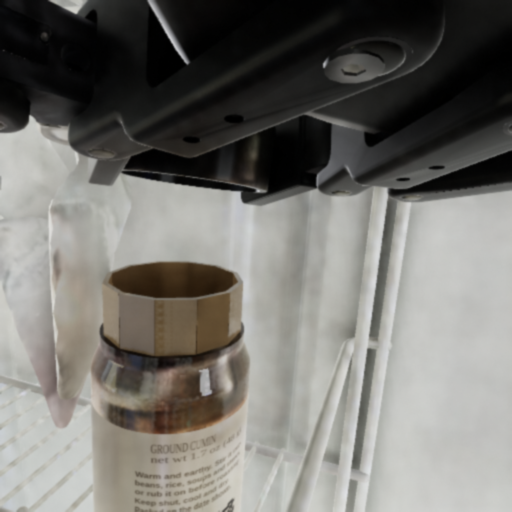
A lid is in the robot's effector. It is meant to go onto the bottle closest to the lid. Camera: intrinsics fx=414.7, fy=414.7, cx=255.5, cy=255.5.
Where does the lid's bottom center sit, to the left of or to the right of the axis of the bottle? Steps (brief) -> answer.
Bottom at (191, 182), bottle at (174, 277)
Gap along the axis ≈ 26.1 mm
Pushed straight on, it lands at (189, 268)
Its miss has a component of 14.4 px to the right
Scale that way ≈ 3.46 px/mm
Offset = 14.4 / 3.46 = 4.2 mm
Final answer: Right

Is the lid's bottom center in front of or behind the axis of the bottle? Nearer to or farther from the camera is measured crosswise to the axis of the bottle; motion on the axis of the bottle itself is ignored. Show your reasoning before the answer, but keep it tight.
Bottom at (191, 182), bottle at (174, 277)
Gap along the axis ≈ 26.1 mm
Pushed straight on, it lands at (189, 268)
Its miss has a component of 8.4 px away from the viewer
Scale that way ≈ 0.96 px/mm
Offset = 8.4 / 0.96 = 8.8 mm
Final answer: Behind

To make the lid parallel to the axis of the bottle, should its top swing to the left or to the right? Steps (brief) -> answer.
Bottom at (191, 182)
10 mm back along its center line: (195, 147)
If it were straight, that would be at (192, 146)
The difference has a component of 3.2 px to the right
At about 3.54 px/mm, that's 3.2 / 3.54 = 0.9 mm
Its top leans asin(0.9 / 10) = 5° that way, so its bottom points to the left
Final answer: Left

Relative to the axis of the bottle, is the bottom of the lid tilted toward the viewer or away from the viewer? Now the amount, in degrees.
7 degrees toward
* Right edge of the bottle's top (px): (242, 277)
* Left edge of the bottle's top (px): (103, 276)
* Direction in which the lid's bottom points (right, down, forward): [-0.13, 0.99, 0.09]
